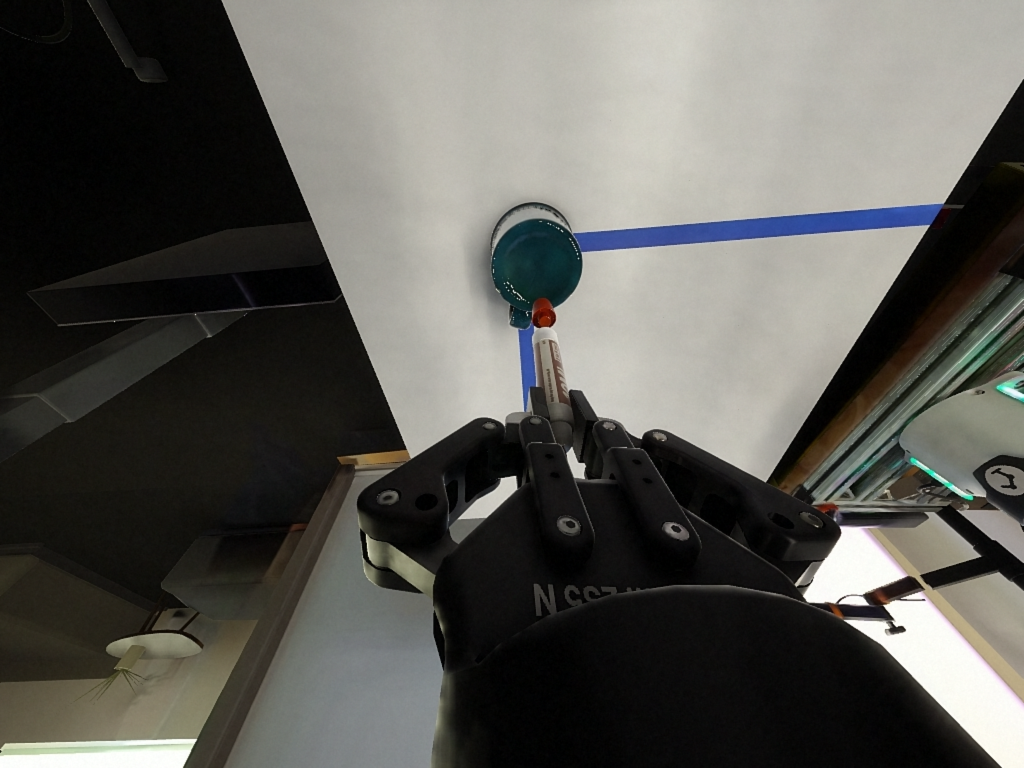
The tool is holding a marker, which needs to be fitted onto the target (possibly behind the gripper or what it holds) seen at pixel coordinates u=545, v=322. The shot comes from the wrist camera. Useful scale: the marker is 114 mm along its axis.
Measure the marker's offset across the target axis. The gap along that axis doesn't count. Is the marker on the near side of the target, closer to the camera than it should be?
No

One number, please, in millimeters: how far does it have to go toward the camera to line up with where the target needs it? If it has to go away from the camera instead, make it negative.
+4 mm

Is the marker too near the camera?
No

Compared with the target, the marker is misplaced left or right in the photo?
Left

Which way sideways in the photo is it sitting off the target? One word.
left

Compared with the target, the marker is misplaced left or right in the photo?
Left
